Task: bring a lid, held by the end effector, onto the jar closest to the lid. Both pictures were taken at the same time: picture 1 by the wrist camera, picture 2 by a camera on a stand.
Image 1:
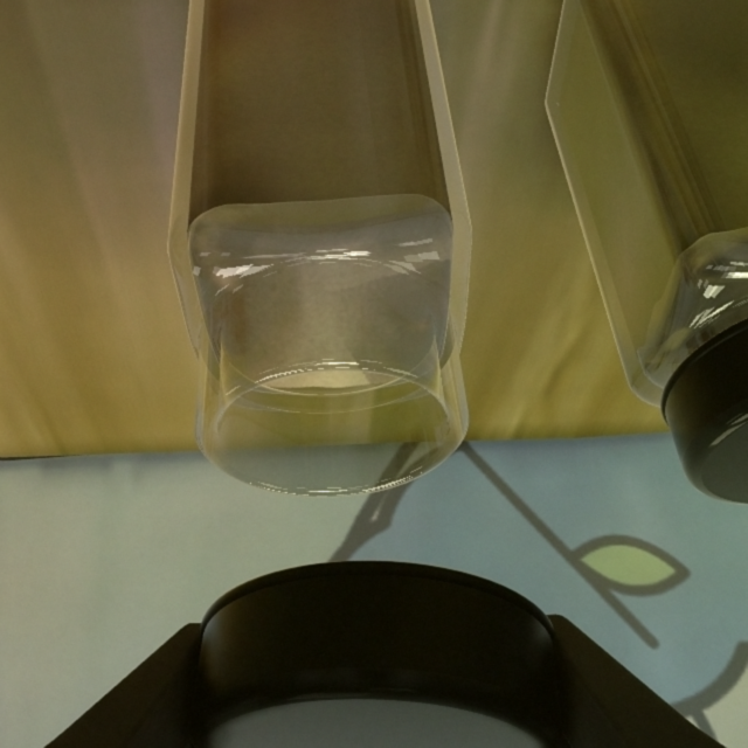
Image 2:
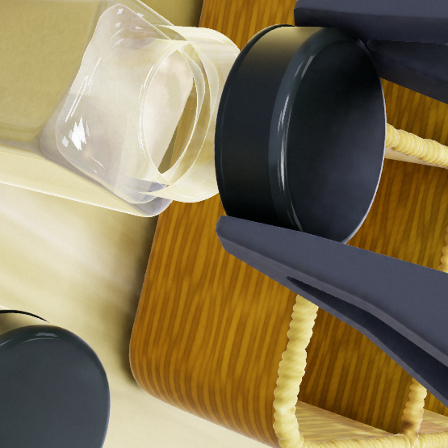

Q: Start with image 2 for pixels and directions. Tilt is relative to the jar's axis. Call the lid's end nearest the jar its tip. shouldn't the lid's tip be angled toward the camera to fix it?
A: no
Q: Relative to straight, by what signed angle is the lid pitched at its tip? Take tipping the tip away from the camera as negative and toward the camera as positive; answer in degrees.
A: +8°
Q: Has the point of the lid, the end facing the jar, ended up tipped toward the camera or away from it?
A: Toward the camera
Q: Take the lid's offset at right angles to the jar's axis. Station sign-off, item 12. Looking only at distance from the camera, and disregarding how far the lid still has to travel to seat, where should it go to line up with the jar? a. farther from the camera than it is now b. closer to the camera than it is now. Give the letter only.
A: a
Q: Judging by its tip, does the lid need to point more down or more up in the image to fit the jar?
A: up
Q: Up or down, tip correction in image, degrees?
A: Up 3°
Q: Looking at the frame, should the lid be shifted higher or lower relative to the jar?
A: Higher
